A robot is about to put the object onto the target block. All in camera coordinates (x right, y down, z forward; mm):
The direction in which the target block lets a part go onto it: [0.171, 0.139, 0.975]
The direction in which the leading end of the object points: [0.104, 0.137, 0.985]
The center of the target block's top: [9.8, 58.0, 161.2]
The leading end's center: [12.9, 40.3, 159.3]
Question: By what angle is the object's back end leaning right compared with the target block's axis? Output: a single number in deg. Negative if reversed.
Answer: +4
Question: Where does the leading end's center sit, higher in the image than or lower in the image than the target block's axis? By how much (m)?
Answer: higher, 0.0173 m
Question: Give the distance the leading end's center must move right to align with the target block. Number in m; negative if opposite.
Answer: -0.0038
